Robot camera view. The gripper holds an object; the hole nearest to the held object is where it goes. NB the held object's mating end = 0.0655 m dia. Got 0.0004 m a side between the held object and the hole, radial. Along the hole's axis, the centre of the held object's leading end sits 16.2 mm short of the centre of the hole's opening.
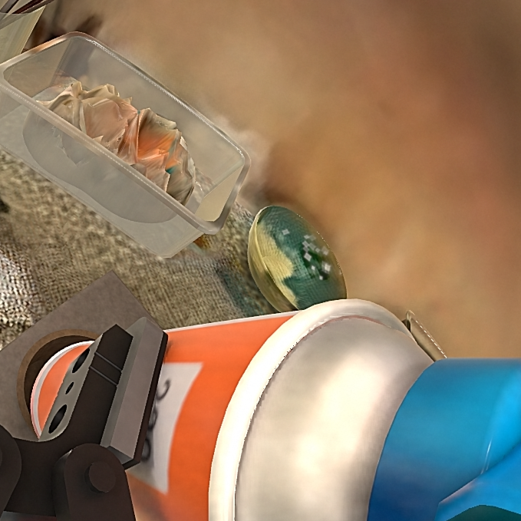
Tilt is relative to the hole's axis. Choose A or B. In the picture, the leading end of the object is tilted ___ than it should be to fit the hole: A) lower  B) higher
B
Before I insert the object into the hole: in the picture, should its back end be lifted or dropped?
Lifted
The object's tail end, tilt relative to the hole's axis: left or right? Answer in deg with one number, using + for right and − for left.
-1
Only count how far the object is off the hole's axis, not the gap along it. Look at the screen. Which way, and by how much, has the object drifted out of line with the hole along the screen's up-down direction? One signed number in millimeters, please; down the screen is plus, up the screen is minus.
+12.2 mm
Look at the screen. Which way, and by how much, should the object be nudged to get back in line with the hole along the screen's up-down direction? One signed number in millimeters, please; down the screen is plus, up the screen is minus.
-12.2 mm
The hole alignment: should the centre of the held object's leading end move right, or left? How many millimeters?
1.3 mm left
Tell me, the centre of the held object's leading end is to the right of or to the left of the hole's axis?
right
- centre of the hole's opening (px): [82, 391]
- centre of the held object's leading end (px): [93, 405]
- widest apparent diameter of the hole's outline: 120 px
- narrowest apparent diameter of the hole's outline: 107 px
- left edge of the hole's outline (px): [24, 378]
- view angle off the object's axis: 18°
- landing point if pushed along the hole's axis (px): [82, 413]
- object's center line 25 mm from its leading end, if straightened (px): [113, 392]
